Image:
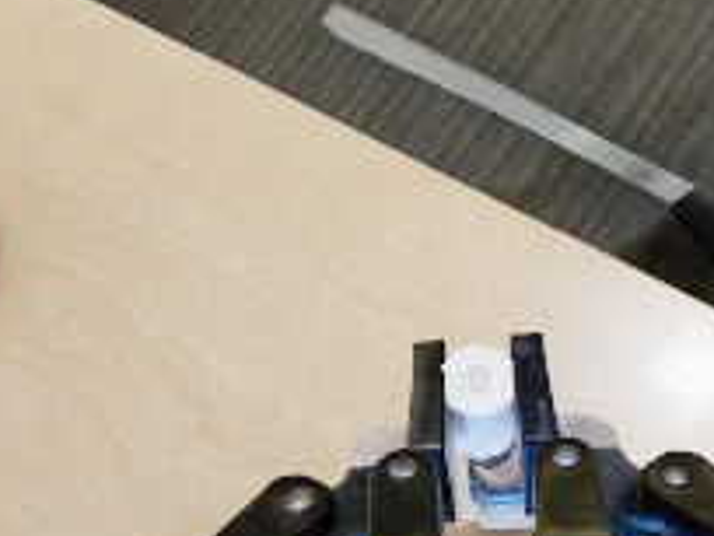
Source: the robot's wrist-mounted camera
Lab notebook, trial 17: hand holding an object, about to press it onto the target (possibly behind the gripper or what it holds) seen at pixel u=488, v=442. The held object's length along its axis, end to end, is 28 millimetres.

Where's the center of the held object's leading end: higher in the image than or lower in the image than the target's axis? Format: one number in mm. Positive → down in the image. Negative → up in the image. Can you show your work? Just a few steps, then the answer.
Bottom at (482, 423), target at (488, 442)
Gap along the axis ≈ 5.1 mm
Pushed straight on, it lands at (485, 428)
Its miss has a component of 14.2 px up in the image
Scale that way ≈ 3.89 px/mm
Offset = 14.2 / 3.89 = 3.7 mm
Answer: -3.7
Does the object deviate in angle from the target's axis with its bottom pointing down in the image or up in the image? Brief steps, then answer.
Bottom at (482, 423)
20 mm back along its center line: (479, 392)
If it were straight, that would be at (467, 401)
The difference has a component of 8.3 px up in the image
At about 4.33 px/mm, that's 8.3 / 4.33 = 1.9 mm
Its tail end leans asin(1.9 / 20) = 5° that way, so its bottom points down in the image
Answer: down
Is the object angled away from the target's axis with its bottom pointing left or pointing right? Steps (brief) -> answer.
Bottom at (482, 423)
20 mm back along its center line: (479, 392)
If it were straight, that would be at (467, 401)
The difference has a component of 12.4 px right
At about 4.44 px/mm, that's 12.4 / 4.44 = 2.8 mm
Its tail end leans asin(2.8 / 20) = 8° that way, so its bottom points left
Answer: left
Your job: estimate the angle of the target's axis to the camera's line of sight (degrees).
16 degrees
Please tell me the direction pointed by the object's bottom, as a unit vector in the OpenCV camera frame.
[0.04, 0.41, 0.91]
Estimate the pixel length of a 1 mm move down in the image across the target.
3.9
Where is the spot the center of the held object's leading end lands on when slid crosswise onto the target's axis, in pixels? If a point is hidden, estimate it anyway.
(485, 437)
